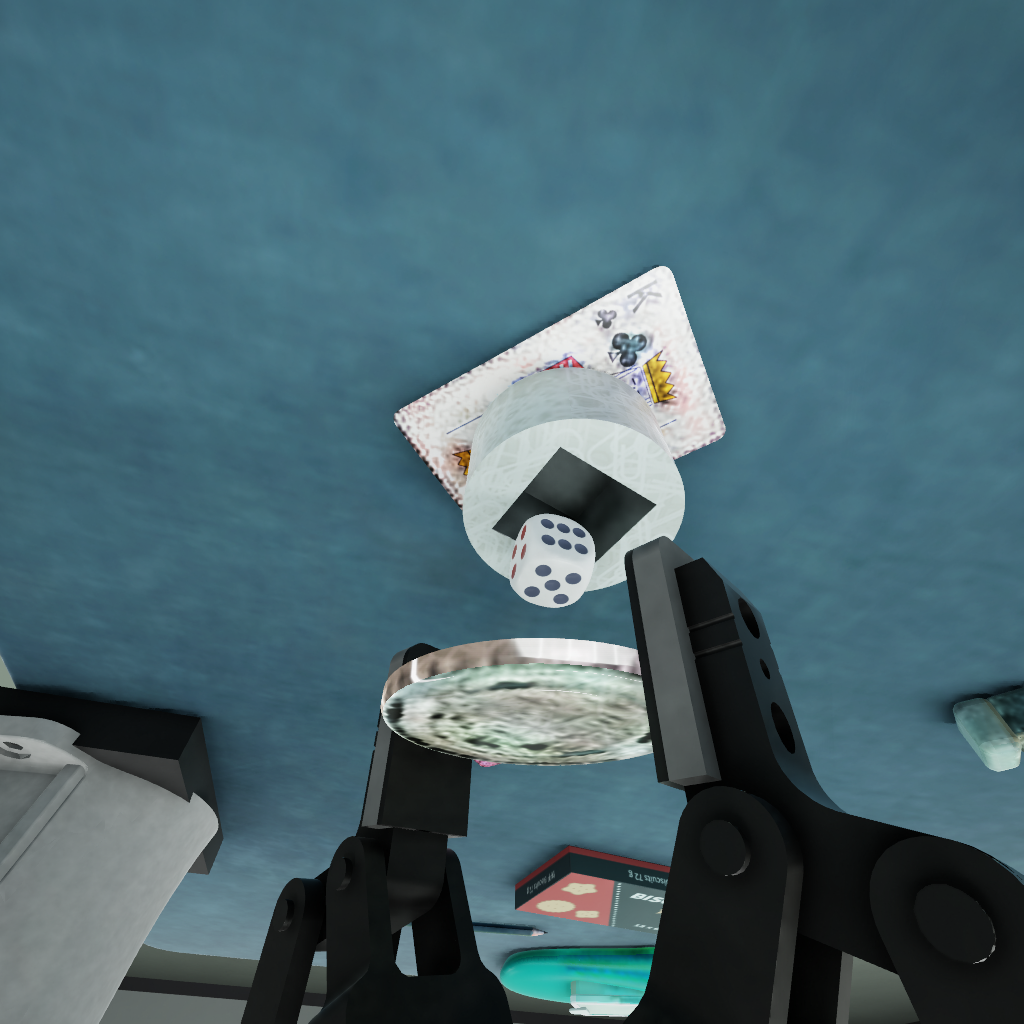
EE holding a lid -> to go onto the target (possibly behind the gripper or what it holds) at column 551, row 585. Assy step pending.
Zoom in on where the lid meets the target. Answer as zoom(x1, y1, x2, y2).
zoom(230, 490, 740, 1000)
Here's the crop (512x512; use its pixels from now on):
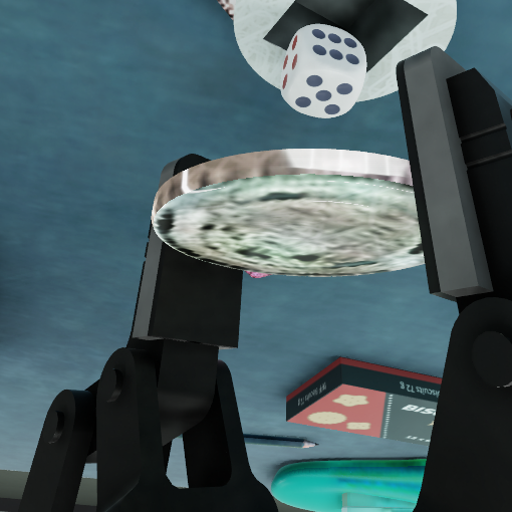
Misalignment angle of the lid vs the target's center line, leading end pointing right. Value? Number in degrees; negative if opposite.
1
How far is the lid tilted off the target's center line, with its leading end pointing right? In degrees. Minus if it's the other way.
1
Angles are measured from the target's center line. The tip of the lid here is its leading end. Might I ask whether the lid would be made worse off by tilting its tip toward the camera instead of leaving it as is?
Yes
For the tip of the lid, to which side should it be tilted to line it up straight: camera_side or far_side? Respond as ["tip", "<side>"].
["tip", "far_side"]
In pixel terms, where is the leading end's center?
(311, 217)
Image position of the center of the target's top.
(323, 95)
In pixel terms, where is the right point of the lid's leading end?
(470, 217)
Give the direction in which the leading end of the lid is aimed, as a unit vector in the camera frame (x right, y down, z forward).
[0.03, -0.78, 0.63]
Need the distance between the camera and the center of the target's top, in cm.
12.6 cm
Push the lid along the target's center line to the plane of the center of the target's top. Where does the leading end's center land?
(308, 95)
